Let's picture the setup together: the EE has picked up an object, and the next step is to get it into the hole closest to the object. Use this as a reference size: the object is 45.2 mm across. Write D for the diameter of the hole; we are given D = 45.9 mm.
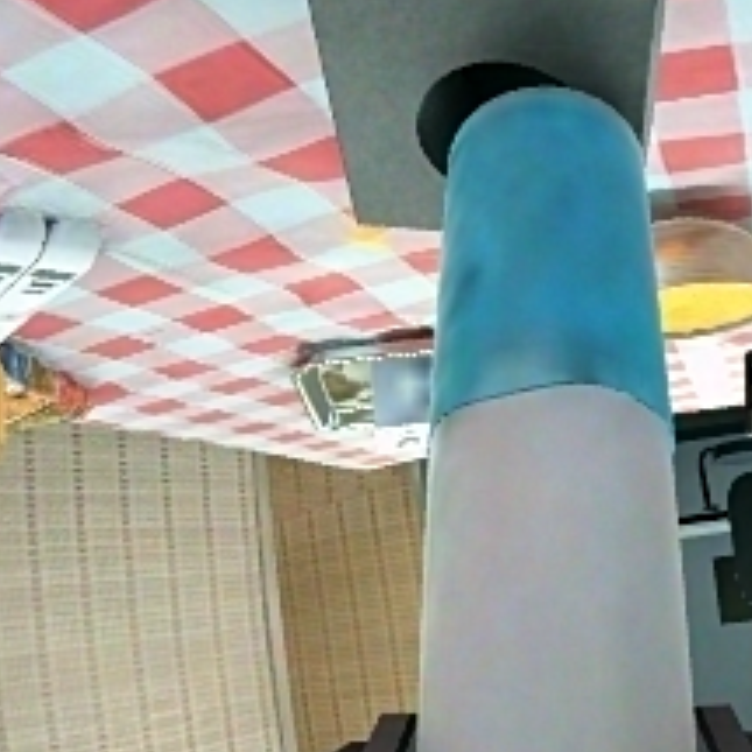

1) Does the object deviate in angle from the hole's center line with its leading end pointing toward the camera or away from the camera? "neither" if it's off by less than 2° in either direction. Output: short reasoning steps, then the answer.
Leading end at (545, 156)
50 mm back along its center line: (547, 309)
If it were straight, that would be at (503, 315)
The difference has a component of 13.7 px toward the camera
At about 2.98 px/mm, that's 13.7 / 2.98 = 4.6 mm
Its back end leans asin(4.6 / 50) = 5° that way, so its leading end points away from the camera
Answer: away
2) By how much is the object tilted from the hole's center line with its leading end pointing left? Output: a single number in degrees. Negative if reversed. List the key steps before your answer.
Leading end at (545, 156)
50 mm back along its center line: (547, 309)
If it were straight, that would be at (503, 315)
The difference has a component of 40.0 px right
At about 4.9 px/mm, that's 40.0 / 4.9 = 8.2 mm
Its back end leans asin(8.2 / 50) = 9° that way, so its leading end points left
Answer: 9
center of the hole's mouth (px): (508, 136)
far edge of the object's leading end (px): (526, 219)
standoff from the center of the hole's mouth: 6.1 mm
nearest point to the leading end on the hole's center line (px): (503, 152)
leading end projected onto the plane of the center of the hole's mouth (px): (549, 139)
